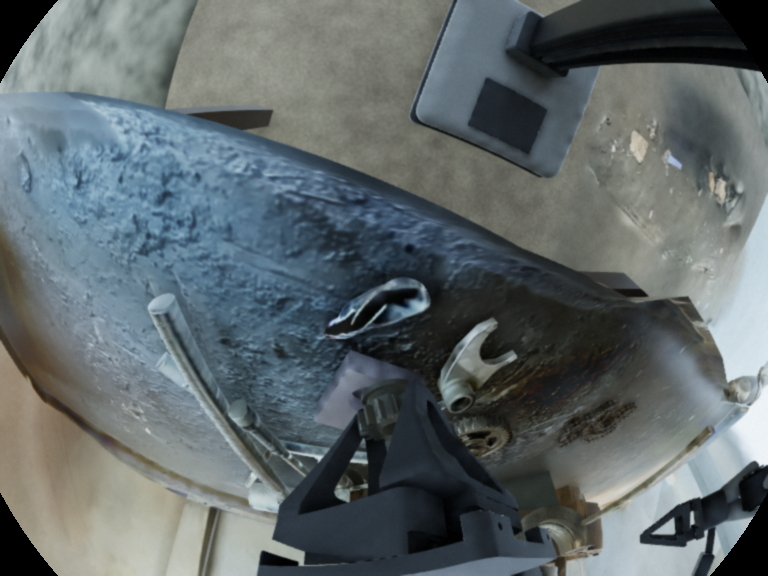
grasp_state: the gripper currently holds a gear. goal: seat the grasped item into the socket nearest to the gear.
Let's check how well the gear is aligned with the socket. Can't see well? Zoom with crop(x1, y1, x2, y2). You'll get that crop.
crop(300, 280, 460, 440)
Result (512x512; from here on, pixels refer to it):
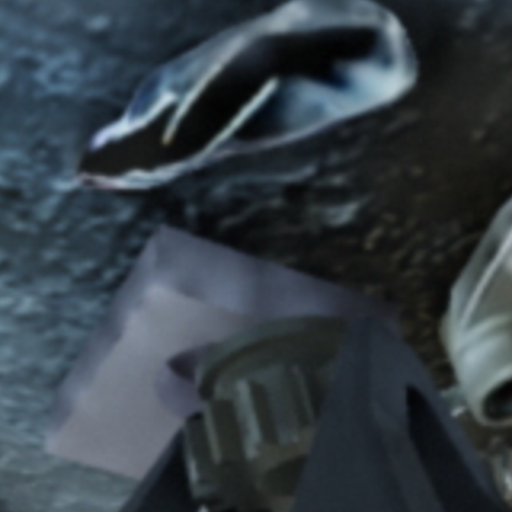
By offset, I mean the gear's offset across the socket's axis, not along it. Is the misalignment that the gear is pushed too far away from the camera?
No
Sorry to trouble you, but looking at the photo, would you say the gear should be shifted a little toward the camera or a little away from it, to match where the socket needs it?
away
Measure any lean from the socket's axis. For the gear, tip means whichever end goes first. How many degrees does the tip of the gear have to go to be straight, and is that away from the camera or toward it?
9°, away from the camera
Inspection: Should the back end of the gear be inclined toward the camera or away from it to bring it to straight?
The back end should be inclined 9° toward the camera.
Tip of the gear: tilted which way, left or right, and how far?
12° to the left
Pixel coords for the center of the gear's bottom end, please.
(280, 362)
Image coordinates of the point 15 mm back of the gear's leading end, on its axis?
(300, 437)
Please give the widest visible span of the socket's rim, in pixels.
156 px
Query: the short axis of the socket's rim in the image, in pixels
89 px
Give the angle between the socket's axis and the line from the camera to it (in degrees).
54°
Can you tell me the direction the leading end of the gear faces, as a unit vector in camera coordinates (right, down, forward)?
[-0.22, -0.64, 0.73]
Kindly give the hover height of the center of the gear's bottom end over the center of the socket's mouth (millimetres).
10 mm
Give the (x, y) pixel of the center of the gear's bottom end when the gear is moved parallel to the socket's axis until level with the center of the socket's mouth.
(279, 319)
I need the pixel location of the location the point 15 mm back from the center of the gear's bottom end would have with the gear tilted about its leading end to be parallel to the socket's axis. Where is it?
(281, 432)
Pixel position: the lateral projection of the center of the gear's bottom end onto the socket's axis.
(231, 430)
